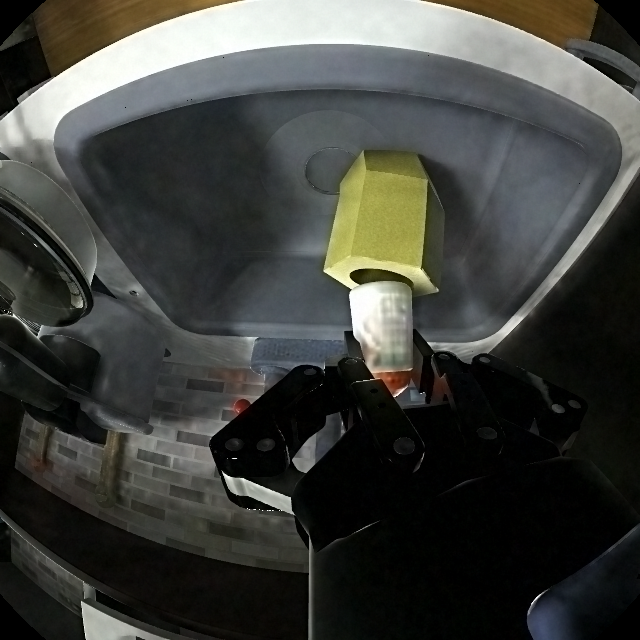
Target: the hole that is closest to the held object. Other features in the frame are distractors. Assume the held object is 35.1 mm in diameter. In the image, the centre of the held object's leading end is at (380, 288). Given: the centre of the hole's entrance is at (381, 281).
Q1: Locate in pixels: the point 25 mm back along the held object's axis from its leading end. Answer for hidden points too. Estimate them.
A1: (383, 333)

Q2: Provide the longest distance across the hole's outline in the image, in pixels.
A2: 65

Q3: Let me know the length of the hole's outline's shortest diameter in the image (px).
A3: 21

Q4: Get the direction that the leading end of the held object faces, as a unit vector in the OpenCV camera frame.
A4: [-0.03, -0.98, 0.17]

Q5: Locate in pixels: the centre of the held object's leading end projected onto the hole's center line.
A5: (380, 287)

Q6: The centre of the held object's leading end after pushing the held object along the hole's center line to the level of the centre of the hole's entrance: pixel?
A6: (381, 282)

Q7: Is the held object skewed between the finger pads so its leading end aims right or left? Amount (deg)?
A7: 0°

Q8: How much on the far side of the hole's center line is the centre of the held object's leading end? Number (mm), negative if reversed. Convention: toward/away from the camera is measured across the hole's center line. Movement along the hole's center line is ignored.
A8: 2.4

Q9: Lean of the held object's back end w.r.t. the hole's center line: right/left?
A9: right

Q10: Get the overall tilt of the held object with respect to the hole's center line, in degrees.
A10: 14
